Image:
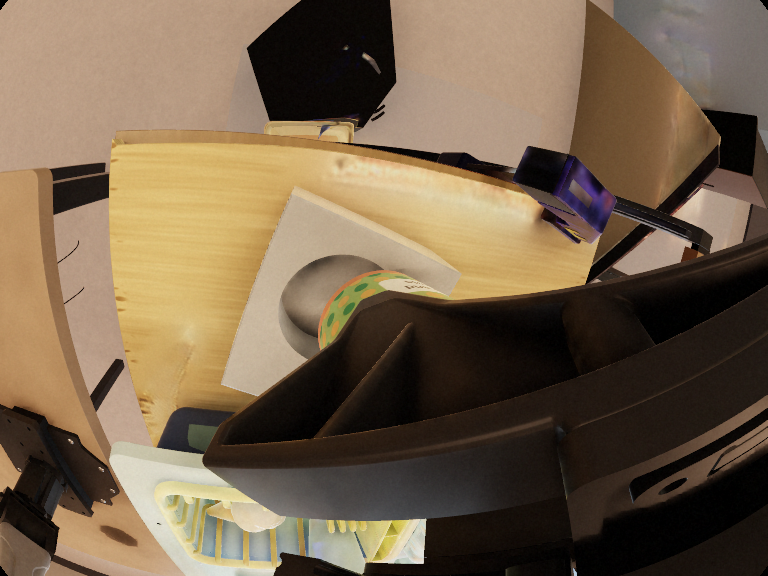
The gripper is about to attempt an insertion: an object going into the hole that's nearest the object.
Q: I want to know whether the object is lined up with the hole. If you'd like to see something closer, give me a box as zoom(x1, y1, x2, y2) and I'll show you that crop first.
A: zoom(180, 110, 540, 470)
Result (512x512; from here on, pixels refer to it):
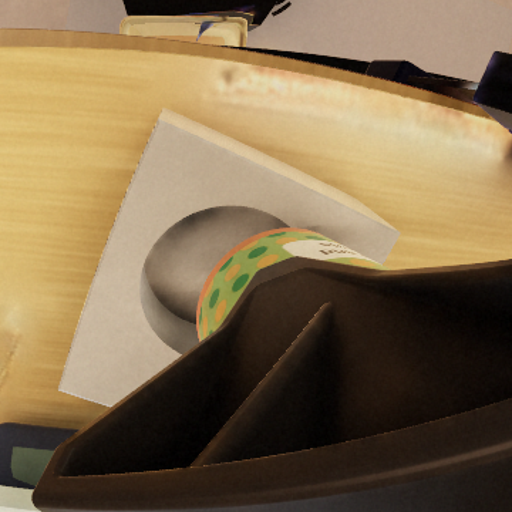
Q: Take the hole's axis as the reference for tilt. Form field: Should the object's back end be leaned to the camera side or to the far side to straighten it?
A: The back end should be leaned 4° to the far side.
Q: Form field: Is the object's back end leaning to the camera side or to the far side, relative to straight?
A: The back end leans 4° to the camera side.
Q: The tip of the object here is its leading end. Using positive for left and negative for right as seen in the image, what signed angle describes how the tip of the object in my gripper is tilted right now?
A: 9°
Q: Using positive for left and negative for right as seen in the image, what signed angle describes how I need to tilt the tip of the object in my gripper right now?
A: -9°
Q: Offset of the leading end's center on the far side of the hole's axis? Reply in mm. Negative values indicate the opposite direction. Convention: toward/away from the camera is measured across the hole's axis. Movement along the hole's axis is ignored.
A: 9
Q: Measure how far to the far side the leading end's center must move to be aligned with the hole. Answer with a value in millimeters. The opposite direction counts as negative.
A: -9
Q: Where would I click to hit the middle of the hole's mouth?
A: (228, 291)
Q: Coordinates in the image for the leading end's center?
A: (282, 313)
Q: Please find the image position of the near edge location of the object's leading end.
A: (256, 234)
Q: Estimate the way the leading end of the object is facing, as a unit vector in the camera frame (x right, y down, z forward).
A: [-0.35, -0.26, 0.90]
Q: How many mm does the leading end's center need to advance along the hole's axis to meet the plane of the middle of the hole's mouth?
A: 12 mm
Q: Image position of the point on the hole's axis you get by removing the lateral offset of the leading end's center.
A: (232, 307)
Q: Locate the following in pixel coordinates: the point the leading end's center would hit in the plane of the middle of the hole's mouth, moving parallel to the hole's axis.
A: (275, 297)
